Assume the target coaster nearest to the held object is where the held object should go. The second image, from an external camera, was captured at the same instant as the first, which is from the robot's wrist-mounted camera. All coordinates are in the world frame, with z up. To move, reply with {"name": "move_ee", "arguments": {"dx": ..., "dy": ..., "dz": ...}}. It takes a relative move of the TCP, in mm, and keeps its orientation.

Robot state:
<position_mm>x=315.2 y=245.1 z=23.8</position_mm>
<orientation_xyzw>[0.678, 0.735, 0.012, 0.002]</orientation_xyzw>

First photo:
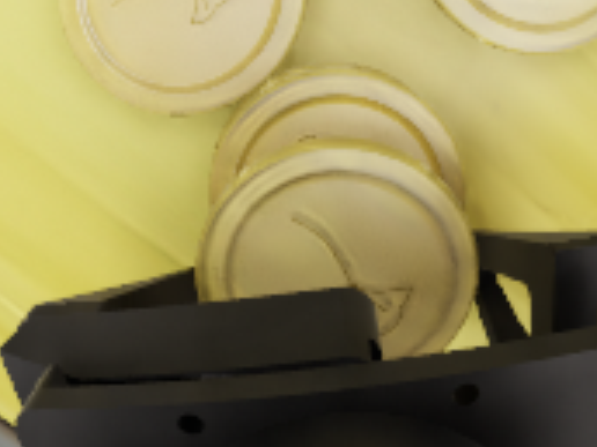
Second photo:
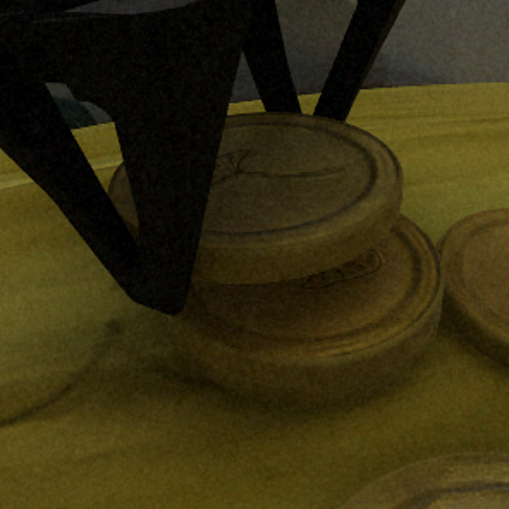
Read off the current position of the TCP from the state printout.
x=315.2 y=245.1 z=23.8
